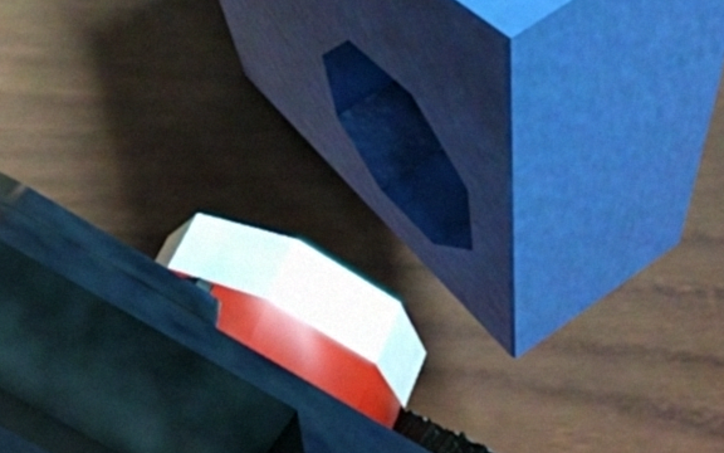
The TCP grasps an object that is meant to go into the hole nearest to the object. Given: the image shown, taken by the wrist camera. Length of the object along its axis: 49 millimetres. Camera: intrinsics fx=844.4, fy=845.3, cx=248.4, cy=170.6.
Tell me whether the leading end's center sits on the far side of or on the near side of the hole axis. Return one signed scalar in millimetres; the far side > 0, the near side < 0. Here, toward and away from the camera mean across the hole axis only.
-14.0
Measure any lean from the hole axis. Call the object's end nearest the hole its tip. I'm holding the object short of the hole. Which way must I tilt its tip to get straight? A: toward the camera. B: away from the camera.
A
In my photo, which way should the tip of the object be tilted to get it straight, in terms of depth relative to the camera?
Toward the camera
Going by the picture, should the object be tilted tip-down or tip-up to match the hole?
tip-down
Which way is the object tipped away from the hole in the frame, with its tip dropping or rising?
rising
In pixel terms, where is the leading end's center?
[293, 291]
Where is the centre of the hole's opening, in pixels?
[393, 148]
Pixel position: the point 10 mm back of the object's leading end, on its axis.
[265, 349]
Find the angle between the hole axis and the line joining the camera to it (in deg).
72°
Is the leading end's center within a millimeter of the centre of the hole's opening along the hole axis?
no
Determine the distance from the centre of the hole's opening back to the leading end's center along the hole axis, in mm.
30.6 mm
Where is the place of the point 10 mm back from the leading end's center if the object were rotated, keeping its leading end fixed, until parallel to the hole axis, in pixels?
[239, 327]
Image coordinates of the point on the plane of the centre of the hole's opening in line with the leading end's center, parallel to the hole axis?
[452, 186]
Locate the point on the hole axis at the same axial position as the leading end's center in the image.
[249, 241]
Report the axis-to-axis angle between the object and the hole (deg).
32°
